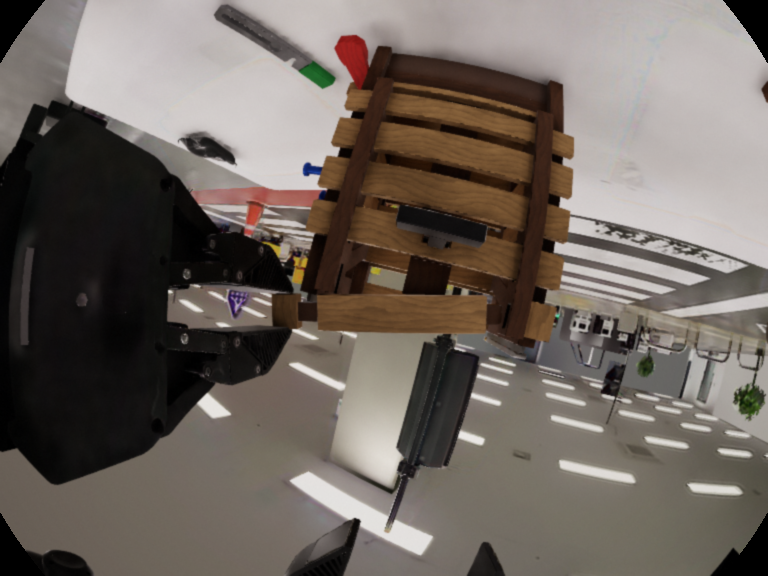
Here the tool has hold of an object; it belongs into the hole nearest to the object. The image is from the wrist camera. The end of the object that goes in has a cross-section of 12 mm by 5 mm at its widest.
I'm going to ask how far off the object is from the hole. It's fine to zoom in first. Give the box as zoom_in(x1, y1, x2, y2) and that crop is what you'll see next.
zoom_in(430, 250, 550, 370)
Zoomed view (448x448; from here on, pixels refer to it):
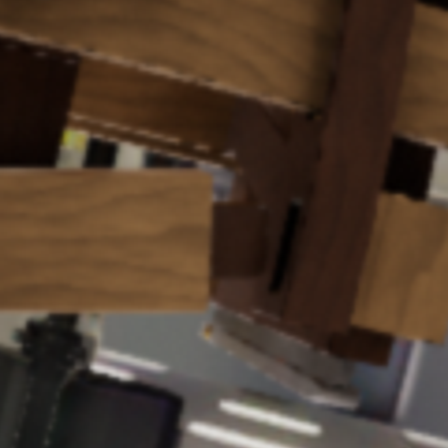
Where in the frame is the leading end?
(265, 239)
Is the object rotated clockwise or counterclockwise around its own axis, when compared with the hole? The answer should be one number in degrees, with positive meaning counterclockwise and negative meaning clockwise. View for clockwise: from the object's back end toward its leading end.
-6
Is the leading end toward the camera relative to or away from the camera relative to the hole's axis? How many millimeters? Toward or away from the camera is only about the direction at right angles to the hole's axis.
Hard to tell from this view: probably between 7.0 mm toward and 3.0 mm away. I'd look again from closer, or from another side.
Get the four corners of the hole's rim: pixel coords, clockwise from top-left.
(290, 202), (300, 202), (279, 291), (270, 288)
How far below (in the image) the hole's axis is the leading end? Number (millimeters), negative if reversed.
-0.3
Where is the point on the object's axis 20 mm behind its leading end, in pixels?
(146, 239)
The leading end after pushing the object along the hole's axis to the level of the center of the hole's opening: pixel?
(285, 244)
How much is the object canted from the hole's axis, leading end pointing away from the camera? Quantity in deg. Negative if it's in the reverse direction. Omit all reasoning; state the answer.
1
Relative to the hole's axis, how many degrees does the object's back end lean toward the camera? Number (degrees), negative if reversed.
1
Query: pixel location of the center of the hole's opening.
(285, 246)
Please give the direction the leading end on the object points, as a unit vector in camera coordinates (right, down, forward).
[0.99, 0.01, -0.11]
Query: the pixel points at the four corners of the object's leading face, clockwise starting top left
(263, 203), (270, 206), (267, 276), (260, 272)
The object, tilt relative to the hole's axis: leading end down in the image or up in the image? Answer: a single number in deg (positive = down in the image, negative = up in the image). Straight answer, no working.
-13
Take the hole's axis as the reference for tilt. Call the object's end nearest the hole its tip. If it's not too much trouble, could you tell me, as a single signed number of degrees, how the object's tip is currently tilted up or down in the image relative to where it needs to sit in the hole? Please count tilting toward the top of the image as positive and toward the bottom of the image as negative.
+13°
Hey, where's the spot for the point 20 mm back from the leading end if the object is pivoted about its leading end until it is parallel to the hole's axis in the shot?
(149, 211)
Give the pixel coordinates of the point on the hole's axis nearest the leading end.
(265, 241)
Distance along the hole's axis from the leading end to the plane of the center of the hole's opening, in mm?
3.6 mm
